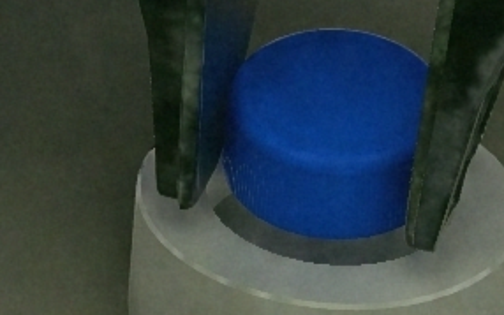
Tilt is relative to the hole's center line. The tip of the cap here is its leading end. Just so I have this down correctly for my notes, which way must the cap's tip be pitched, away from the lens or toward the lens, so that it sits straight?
Toward
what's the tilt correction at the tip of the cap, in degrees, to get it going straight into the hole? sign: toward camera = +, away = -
+7.9°
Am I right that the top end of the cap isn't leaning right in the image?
Yes
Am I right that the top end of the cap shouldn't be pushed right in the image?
No
